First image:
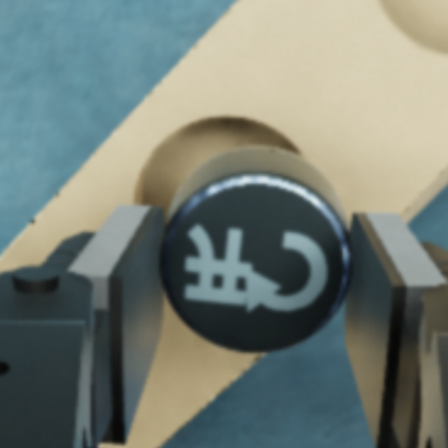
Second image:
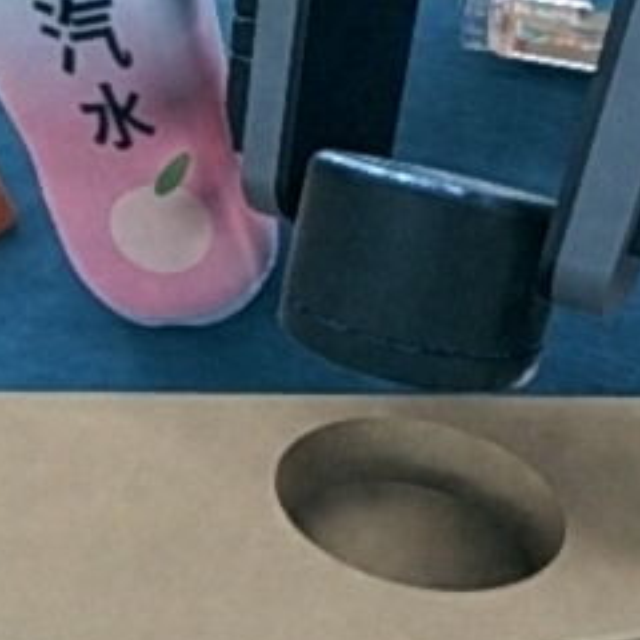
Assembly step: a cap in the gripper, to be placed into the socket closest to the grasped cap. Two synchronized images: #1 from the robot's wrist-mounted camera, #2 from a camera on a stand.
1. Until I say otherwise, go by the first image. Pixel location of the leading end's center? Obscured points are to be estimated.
[256, 232]
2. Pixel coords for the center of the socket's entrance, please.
[226, 209]
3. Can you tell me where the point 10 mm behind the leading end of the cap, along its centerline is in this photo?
[256, 250]
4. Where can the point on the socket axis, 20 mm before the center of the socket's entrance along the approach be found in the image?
[222, 234]
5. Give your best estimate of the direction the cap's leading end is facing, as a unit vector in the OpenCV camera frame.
[0.04, -0.11, 0.99]
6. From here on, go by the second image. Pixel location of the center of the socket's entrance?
[422, 486]
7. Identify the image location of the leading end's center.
[408, 339]
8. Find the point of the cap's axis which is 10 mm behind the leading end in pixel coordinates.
[426, 257]
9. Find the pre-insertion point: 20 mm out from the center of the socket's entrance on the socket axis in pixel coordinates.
[454, 339]
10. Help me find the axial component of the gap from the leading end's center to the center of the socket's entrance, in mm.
18
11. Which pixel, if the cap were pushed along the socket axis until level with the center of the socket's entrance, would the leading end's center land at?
[383, 469]
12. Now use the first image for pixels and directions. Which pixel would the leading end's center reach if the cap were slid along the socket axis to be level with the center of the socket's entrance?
[256, 210]
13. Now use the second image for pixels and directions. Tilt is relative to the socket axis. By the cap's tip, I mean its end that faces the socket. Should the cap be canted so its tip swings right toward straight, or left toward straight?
Right
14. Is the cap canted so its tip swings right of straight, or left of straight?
Left
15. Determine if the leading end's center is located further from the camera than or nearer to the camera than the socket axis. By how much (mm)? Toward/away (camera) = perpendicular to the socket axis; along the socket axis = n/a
2 mm further
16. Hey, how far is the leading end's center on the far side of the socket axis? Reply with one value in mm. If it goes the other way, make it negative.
2
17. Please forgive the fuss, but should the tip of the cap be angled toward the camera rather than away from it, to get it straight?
No
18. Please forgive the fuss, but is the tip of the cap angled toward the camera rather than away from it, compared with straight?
Yes
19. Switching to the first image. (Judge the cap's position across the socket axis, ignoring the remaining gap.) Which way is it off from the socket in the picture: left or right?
Right
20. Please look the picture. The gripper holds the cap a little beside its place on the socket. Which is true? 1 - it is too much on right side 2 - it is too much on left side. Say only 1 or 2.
1
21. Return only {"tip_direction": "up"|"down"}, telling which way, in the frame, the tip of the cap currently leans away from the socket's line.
{"tip_direction": "up"}
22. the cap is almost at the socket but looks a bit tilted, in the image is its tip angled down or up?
its tip is angled up.
